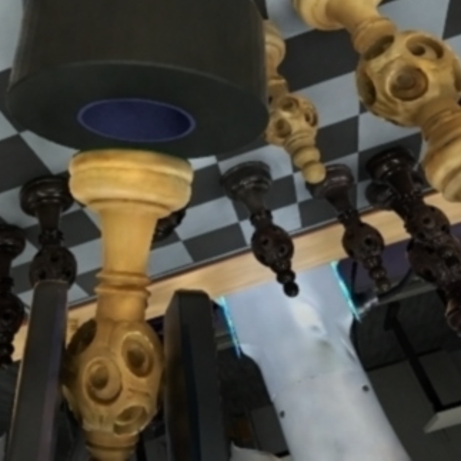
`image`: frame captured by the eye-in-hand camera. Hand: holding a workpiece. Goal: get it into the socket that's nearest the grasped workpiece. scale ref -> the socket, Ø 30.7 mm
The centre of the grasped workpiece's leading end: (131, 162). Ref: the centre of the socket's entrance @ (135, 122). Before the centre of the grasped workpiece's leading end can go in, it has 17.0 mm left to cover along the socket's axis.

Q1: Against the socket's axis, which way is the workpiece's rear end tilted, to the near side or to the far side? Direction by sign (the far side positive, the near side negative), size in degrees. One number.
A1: 3

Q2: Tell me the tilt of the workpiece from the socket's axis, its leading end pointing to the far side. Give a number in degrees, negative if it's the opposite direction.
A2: -3

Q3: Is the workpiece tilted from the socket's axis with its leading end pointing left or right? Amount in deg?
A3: 1° left

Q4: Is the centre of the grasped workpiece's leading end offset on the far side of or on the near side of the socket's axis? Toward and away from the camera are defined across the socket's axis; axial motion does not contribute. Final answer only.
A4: Near side

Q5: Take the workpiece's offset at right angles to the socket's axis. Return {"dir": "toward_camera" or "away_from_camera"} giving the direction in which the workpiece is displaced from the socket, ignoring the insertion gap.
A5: {"dir": "toward_camera"}

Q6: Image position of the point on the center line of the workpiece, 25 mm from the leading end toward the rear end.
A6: (124, 276)

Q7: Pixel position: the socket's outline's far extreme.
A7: (134, 139)

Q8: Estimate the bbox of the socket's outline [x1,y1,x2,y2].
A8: [82, 100, 190, 140]

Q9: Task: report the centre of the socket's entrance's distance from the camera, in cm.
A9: 15.0 cm

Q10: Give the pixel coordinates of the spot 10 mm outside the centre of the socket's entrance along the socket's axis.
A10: (133, 156)

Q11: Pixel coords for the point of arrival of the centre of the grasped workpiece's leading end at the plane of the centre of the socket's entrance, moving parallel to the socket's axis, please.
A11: (136, 96)

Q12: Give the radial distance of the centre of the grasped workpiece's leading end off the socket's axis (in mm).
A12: 18
